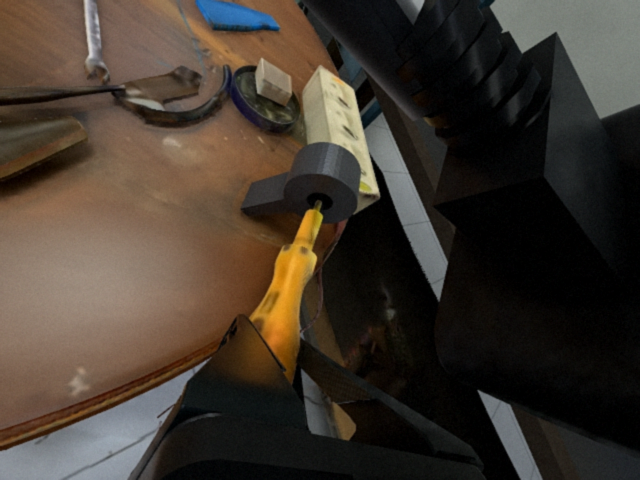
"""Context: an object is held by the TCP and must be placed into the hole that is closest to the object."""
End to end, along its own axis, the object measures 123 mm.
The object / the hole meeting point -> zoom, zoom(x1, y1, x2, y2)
zoom(260, 170, 360, 270)
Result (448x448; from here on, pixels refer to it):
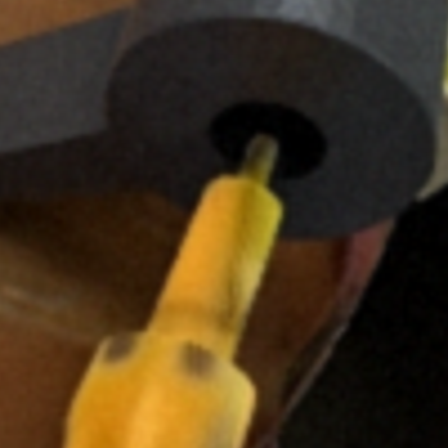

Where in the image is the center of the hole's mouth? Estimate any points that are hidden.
(267,142)

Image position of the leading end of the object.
(264,145)

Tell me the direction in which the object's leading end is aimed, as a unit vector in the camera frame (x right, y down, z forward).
[0.27, -0.82, 0.51]

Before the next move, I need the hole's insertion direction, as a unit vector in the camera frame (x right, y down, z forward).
[0.17, -0.84, 0.51]

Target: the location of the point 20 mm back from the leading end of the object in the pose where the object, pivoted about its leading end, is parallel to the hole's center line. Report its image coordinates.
(239,256)

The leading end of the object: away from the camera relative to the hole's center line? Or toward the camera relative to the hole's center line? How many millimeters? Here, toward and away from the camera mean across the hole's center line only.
Toward, 0.1 mm

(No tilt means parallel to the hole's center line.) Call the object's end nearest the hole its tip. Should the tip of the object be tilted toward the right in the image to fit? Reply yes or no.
no
